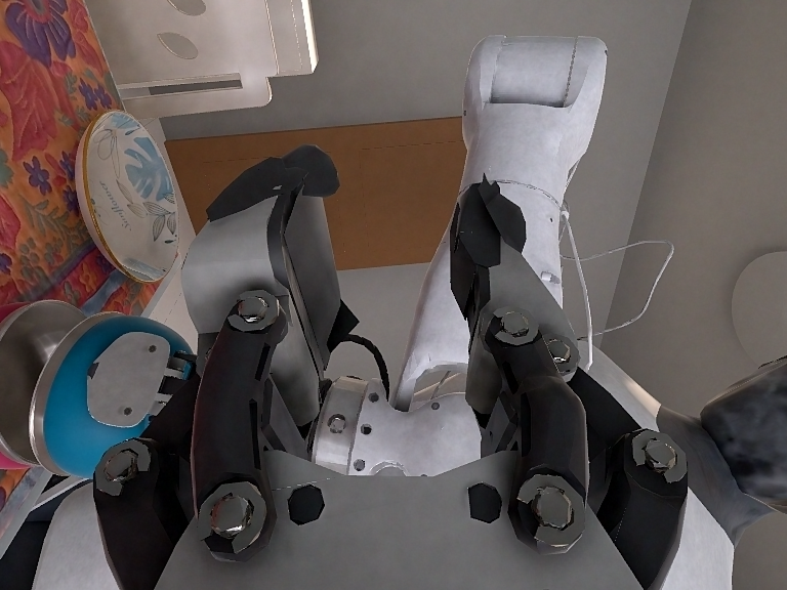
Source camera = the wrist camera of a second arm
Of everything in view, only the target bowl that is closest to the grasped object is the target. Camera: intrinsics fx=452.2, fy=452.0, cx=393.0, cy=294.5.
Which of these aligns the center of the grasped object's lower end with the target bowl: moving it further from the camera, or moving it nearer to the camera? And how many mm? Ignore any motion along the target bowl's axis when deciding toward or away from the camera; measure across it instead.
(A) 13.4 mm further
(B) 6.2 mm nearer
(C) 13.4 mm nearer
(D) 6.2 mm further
B
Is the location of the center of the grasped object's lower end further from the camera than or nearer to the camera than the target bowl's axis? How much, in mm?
6.2 mm further
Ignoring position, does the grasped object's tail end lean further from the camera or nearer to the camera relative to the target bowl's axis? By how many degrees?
2.5 degrees nearer
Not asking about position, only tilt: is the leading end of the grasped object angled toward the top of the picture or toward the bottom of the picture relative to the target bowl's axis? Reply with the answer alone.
up
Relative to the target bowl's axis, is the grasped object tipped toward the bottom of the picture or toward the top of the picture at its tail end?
down
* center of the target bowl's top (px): x=58, y=380
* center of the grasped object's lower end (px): x=97, y=390
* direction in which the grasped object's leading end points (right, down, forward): [-0.99, -0.14, 0.05]
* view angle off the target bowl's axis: 54.5 degrees
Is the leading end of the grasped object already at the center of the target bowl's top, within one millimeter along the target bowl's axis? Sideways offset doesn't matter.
no
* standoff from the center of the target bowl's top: 24.6 mm
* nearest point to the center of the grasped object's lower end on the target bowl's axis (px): x=91, y=377
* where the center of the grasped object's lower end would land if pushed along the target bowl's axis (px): x=64, y=393
